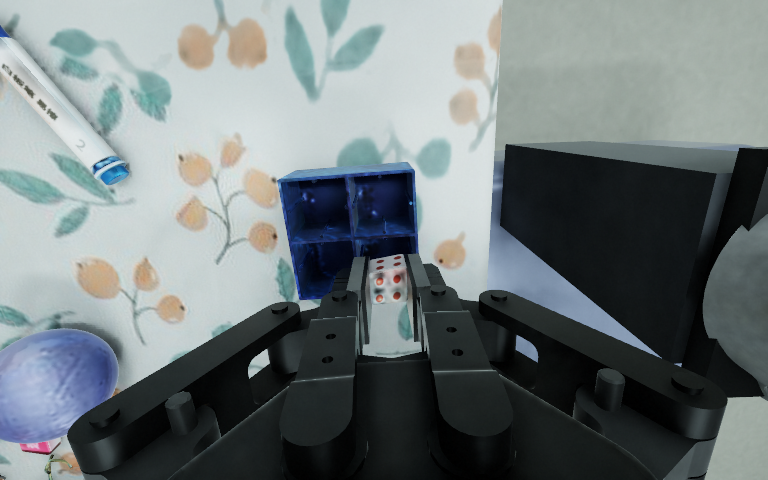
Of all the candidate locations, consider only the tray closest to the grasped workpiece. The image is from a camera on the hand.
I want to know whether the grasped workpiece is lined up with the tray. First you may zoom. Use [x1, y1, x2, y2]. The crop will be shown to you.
[320, 170, 450, 300]
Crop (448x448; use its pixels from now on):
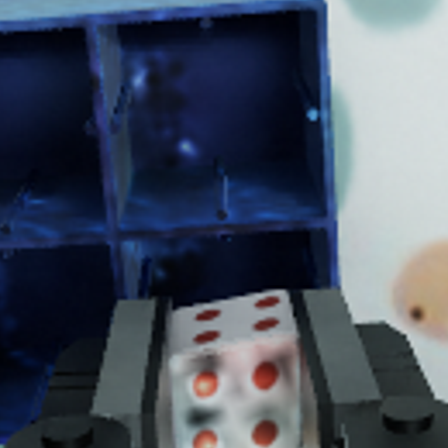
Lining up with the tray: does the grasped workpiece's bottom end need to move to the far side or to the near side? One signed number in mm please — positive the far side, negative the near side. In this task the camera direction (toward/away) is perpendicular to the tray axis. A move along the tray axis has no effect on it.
2.2
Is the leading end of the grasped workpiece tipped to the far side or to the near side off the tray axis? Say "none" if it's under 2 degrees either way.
none
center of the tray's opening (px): [230, 330]
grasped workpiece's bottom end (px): [233, 348]
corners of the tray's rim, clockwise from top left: [120, 242], [327, 227], [336, 415], [139, 429]
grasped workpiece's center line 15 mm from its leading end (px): [237, 398]
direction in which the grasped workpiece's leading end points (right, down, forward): [-0.02, -0.32, 0.95]
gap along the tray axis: 11.9 mm
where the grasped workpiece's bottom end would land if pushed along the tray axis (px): [231, 316]
